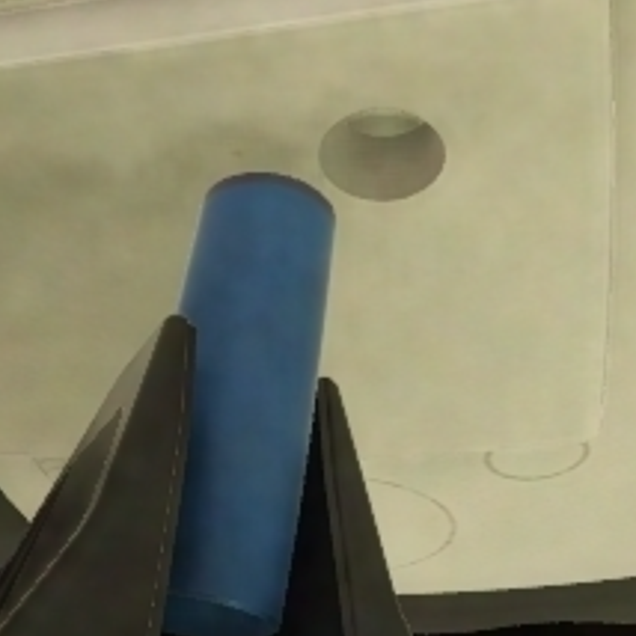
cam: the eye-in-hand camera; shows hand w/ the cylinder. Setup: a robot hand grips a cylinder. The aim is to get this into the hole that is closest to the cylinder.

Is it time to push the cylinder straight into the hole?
No. Tilt the cylinder's back end 3.7° closer to the camera, pivoting on its leading end. Shift the cylinder 13.6 mm right and 3.8 mm farther from the camera. Then slide it straight in.
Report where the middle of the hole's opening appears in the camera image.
[381, 158]
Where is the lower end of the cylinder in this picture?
[268, 214]
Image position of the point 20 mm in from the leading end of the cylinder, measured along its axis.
[243, 357]
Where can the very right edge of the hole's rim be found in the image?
[444, 162]
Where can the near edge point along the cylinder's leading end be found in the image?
[269, 169]
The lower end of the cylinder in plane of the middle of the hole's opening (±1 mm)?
no
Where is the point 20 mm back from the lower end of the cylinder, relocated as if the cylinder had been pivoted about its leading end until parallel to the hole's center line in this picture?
[247, 351]
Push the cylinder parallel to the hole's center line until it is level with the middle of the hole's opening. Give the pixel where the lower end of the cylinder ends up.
[280, 130]
